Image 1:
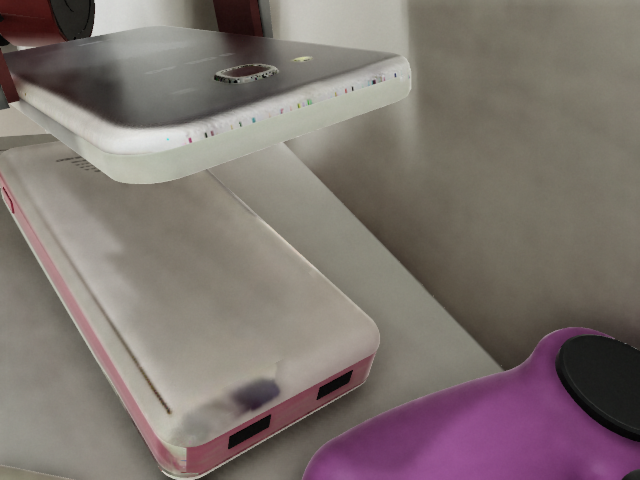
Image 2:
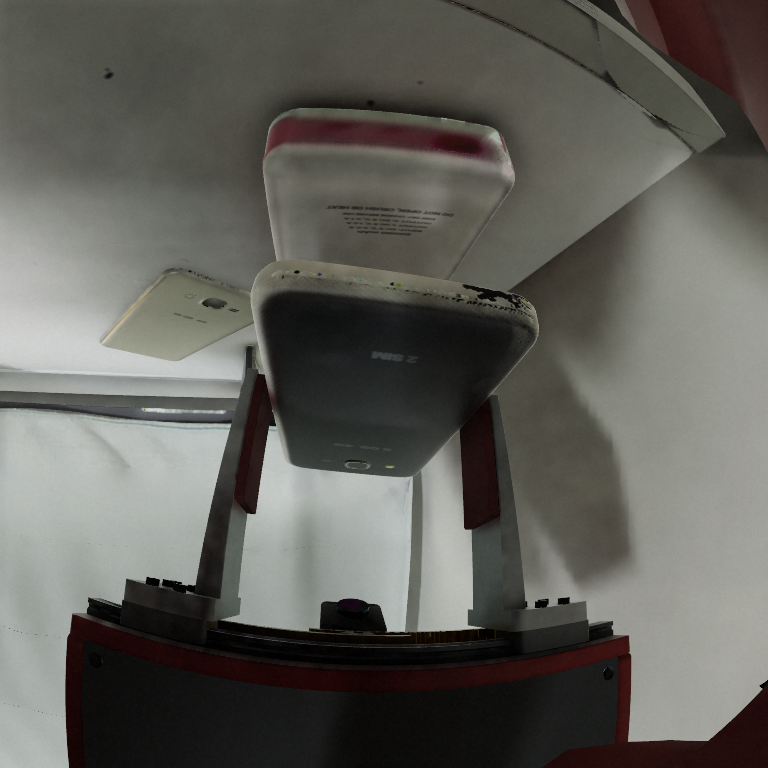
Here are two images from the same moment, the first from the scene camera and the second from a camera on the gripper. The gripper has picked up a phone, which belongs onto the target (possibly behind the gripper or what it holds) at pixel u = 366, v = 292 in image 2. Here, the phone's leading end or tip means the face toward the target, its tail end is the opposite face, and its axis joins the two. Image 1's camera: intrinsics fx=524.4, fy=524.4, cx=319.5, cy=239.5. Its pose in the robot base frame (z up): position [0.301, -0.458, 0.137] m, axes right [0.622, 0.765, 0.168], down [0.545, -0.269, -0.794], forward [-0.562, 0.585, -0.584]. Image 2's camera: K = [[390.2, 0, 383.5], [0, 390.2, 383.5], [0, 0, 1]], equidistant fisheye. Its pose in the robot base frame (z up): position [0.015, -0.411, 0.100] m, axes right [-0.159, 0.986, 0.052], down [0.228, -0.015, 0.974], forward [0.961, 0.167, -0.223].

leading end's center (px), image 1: (157, 87)
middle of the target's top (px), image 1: (167, 226)
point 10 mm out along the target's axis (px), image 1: (167, 202)
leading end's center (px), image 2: (368, 404)
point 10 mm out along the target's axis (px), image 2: (367, 314)
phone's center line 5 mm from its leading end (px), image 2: (367, 416)
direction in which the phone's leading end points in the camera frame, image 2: [0.04, -0.88, 0.48]
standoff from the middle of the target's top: 49 mm
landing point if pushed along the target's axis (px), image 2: (363, 289)
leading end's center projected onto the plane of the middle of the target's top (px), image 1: (159, 222)
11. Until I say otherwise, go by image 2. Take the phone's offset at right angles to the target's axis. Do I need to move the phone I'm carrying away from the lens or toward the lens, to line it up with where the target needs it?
I need to move it away from the lens.
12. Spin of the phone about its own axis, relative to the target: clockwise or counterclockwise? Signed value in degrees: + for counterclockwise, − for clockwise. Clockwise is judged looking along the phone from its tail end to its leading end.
0
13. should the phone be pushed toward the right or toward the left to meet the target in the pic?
toward the right
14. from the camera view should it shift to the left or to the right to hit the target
to the right
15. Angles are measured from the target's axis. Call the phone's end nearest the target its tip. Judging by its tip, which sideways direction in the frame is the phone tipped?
Right
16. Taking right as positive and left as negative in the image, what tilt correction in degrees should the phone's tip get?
-6°
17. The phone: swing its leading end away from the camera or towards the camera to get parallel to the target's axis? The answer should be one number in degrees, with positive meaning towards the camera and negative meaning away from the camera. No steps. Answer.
15
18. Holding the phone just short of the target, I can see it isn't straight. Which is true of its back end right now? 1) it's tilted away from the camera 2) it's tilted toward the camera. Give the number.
2
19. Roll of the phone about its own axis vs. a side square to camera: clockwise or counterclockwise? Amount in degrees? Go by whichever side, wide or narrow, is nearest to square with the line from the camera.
clockwise, 6 degrees
